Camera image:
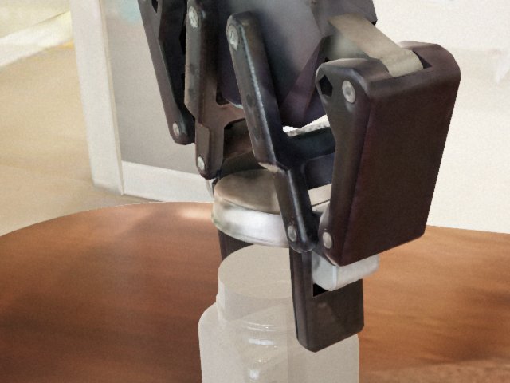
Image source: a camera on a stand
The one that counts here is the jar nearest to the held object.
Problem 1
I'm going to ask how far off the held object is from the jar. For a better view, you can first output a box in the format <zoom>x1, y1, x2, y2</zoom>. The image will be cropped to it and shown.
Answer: <zoom>210, 140, 430, 360</zoom>
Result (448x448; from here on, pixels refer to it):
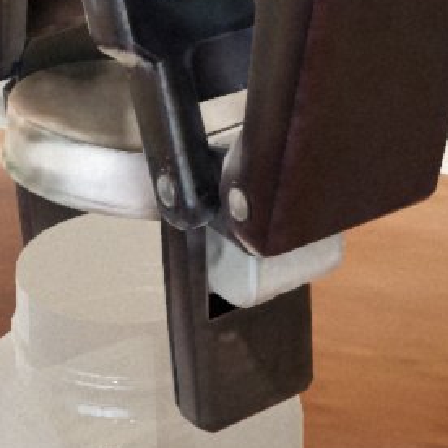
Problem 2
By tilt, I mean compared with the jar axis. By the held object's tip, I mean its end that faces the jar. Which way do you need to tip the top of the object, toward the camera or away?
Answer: toward
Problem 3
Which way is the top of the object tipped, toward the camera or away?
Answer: away
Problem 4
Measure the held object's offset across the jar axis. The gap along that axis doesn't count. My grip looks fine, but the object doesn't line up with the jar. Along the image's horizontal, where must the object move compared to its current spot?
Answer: To the left of it.
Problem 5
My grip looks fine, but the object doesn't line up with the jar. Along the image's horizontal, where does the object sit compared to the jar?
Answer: To the right of it.
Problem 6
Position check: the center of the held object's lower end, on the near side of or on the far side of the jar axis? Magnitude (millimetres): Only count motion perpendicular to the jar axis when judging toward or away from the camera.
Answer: Far side, 3.9 mm
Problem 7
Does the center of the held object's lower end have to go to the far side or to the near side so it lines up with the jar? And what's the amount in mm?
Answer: Near side, 3.9 mm
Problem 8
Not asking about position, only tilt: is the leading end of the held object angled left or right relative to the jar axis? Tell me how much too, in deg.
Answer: Left, 6°
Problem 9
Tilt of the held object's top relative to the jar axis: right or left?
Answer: Right
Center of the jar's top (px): [129, 261]
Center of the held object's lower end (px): [145, 165]
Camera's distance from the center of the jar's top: 29.9 cm
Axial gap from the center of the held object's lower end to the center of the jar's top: 15.0 mm
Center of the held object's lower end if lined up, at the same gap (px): [126, 178]
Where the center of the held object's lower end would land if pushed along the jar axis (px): [148, 248]
